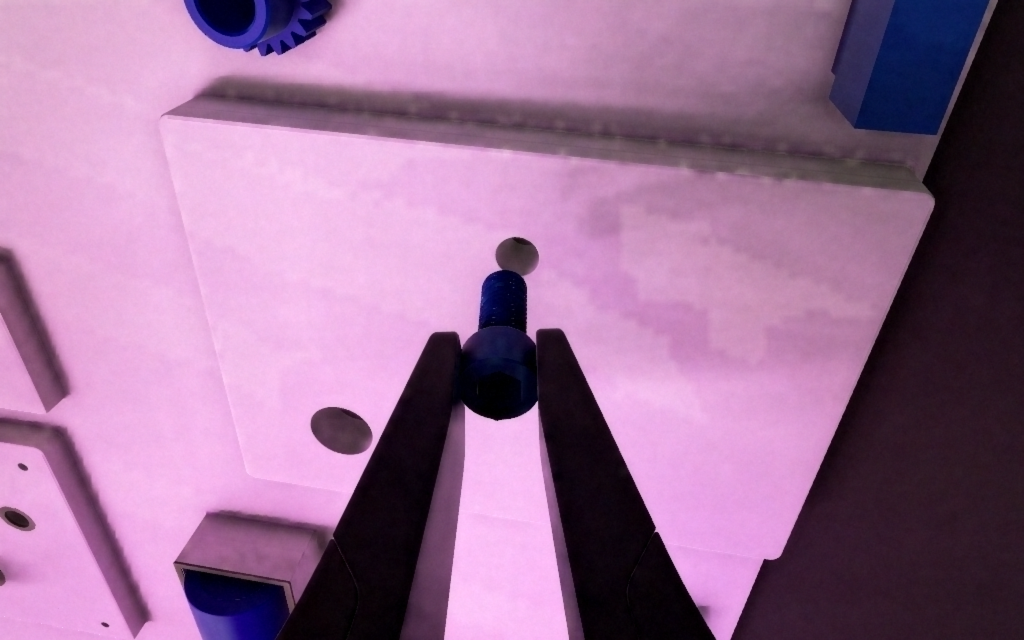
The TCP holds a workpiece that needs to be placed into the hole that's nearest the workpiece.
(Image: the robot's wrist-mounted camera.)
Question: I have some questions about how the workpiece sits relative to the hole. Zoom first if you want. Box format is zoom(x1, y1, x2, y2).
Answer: zoom(370, 160, 630, 420)
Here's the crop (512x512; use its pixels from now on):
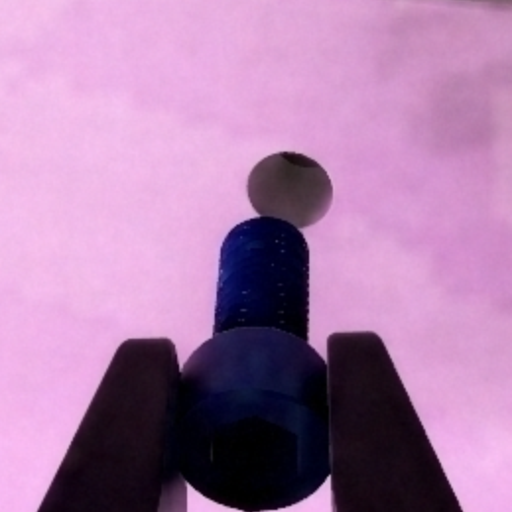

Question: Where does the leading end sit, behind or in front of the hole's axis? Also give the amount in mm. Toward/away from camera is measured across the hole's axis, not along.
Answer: in front, 2.8 mm

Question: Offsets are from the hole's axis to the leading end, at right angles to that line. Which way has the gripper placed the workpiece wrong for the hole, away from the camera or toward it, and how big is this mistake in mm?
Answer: Toward the camera, 2.8 mm.
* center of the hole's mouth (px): (290, 191)
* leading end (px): (264, 250)
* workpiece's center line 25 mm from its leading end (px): (252, 423)
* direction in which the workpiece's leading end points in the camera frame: [0.03, -0.58, 0.81]

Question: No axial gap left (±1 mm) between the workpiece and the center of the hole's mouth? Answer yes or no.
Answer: no
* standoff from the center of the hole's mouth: 16.9 mm
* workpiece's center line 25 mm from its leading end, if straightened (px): (212, 415)
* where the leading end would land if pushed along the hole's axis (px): (291, 167)
